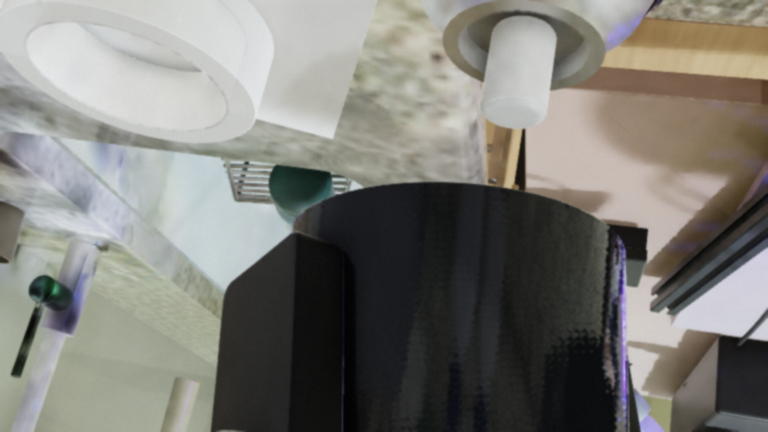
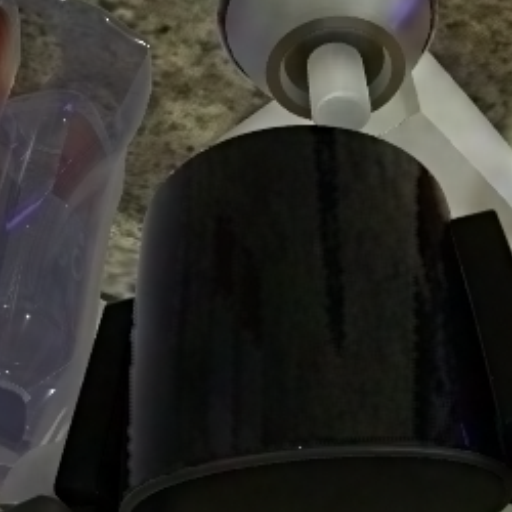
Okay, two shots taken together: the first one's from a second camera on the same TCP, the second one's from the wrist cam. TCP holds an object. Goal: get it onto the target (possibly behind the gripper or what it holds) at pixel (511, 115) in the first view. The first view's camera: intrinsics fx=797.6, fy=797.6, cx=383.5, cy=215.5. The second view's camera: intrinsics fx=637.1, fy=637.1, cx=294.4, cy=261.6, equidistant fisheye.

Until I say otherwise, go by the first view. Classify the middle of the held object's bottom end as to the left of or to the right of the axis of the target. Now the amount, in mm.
Left, 5.7 mm

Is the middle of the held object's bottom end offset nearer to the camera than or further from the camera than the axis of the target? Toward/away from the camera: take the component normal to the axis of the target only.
Nearer

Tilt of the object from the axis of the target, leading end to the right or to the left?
Left

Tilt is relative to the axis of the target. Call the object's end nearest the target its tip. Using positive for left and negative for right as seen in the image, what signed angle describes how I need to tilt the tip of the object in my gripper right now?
-6.1°

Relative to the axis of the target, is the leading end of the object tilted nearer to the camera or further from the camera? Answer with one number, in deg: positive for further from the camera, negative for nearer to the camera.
2.5

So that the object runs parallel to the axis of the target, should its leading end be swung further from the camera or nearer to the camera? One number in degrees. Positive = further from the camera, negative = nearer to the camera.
-2.5

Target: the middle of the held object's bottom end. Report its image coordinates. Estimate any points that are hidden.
(453, 254)

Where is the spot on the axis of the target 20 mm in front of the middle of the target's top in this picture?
(495, 217)

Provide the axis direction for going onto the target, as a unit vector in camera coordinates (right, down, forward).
[0.19, -0.92, 0.35]

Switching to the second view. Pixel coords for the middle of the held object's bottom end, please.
(297, 247)

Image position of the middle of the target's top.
(341, 118)

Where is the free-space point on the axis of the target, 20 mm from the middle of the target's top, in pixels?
(350, 196)

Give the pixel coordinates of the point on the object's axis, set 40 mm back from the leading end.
(316, 474)

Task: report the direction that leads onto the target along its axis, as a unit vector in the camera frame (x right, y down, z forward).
[-0.04, -0.84, 0.55]

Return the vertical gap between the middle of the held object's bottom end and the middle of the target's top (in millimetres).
30.6 mm

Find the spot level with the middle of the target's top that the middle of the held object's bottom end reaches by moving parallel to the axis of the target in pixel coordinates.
(291, 119)

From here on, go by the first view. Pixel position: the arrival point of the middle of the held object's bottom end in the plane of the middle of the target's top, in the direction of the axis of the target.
(482, 88)

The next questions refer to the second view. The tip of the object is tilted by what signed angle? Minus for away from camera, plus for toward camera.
-6.3°
